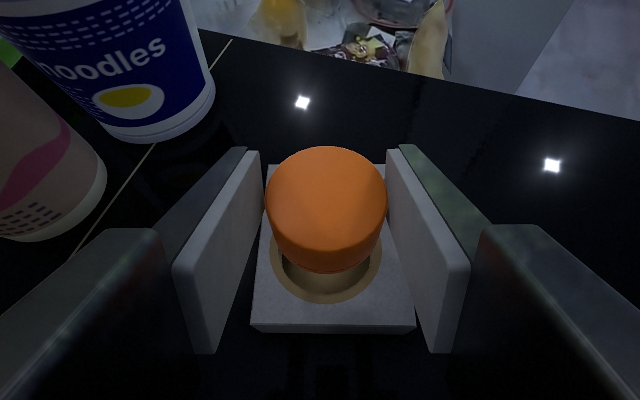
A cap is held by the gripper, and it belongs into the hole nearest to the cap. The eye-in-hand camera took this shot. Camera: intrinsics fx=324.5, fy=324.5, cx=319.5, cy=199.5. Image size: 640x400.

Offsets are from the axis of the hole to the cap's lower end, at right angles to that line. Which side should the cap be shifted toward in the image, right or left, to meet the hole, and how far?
Left, 0.8 mm
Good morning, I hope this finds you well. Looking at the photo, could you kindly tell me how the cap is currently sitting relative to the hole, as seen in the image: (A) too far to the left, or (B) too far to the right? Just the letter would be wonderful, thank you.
B
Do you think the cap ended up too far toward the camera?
Yes
